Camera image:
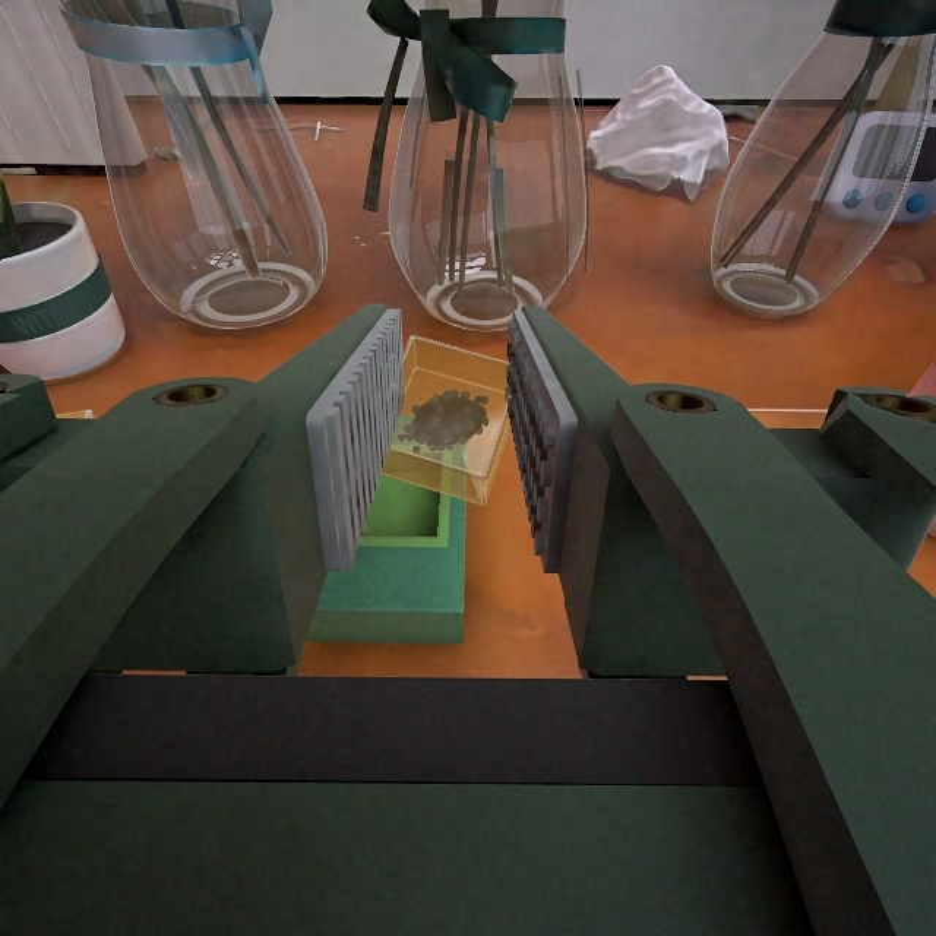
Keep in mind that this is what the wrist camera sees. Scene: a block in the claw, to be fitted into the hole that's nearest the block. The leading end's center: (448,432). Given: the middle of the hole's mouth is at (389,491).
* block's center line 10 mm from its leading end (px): (447,413)
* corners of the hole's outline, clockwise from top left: (347,451), (442,453), (437,537), (327,535)
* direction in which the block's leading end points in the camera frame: [-0.01, 0.38, 0.92]
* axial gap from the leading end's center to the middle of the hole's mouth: 28.3 mm
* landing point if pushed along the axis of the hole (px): (450,503)

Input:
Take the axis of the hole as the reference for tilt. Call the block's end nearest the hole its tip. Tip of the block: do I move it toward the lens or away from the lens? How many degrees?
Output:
Toward the lens, 20°

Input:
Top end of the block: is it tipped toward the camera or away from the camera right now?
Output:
toward

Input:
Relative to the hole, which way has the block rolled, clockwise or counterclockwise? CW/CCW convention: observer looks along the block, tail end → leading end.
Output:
clockwise

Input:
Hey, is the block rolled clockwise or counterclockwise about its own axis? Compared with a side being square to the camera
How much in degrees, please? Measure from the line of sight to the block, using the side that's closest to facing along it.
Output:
22 deg clockwise

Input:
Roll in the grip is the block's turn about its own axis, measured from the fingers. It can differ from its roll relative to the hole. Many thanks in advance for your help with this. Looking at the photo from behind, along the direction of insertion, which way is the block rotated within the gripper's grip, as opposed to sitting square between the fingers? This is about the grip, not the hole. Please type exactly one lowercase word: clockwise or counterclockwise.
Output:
clockwise

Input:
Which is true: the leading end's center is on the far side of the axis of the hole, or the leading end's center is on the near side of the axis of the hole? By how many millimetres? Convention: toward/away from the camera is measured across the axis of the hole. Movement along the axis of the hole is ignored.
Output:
7.0 mm to the near side

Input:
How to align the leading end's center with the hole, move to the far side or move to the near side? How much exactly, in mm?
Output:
7.0 mm to the far side
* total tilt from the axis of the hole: 20 deg
